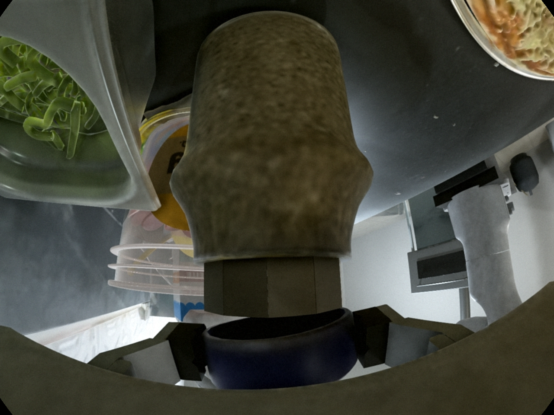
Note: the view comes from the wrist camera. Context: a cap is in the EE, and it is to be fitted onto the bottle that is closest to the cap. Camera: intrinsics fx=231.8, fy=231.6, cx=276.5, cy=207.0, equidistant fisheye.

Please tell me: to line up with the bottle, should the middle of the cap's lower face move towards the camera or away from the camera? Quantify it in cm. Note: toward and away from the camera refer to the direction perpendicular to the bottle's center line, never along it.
Unclear from this view: somewhere between 1.20 cm towards and 0.50 cm away. I'd look again from closer, or from another side.

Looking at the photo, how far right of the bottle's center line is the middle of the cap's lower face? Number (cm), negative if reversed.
+0.05

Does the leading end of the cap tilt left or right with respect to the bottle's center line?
left

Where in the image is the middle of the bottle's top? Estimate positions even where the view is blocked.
x=274, y=308

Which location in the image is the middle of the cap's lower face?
x=276, y=321

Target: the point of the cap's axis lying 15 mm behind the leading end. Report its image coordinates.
x=282, y=357

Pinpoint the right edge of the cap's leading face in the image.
x=348, y=307

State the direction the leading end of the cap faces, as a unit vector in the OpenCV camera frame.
[-0.15, -0.94, 0.31]

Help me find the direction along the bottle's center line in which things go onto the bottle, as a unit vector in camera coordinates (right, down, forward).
[-0.04, -0.94, 0.33]

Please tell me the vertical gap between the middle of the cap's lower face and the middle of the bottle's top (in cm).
0.57

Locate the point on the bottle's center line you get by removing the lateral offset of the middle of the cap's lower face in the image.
x=275, y=323

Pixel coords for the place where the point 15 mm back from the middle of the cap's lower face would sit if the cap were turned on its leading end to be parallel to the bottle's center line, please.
x=277, y=358

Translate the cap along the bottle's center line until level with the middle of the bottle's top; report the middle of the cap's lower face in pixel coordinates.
x=275, y=307
